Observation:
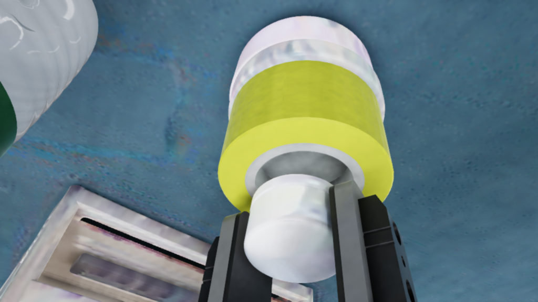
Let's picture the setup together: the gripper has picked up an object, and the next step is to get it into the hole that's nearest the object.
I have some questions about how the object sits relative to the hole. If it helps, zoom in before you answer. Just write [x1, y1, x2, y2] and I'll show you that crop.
[200, 100, 390, 290]
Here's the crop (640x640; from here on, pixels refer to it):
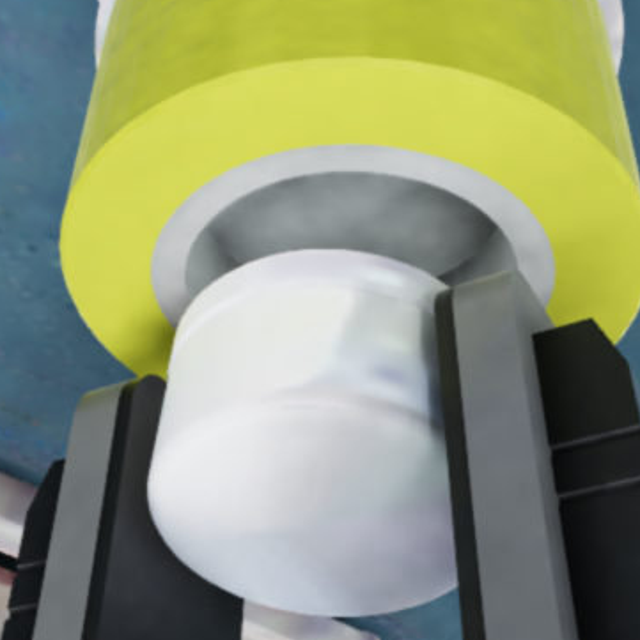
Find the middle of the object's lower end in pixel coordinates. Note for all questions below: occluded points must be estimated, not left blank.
(331,357)
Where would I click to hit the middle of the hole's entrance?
(349,285)
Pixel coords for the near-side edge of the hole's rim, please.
(352,168)
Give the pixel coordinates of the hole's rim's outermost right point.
(518,289)
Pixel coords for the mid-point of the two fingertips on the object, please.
(332,441)
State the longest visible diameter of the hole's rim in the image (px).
333 px
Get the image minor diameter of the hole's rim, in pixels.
207 px
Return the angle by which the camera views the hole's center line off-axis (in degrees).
51°
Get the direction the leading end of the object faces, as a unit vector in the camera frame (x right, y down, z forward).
[0.10, -0.64, 0.76]
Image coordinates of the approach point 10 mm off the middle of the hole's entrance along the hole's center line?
(348,370)
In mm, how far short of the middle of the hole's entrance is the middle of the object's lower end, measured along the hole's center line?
5 mm
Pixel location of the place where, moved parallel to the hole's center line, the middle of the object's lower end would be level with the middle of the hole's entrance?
(332,312)
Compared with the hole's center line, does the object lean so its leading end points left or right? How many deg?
right, 1°
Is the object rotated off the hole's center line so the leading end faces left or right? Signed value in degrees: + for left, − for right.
-1
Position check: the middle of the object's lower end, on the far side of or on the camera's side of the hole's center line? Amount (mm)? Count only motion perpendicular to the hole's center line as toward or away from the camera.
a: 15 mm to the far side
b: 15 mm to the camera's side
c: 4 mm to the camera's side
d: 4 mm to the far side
d
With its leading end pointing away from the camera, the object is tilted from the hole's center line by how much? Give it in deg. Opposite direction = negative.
6
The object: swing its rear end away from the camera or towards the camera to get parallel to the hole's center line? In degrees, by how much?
away, 6°
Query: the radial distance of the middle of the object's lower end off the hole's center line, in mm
5 mm
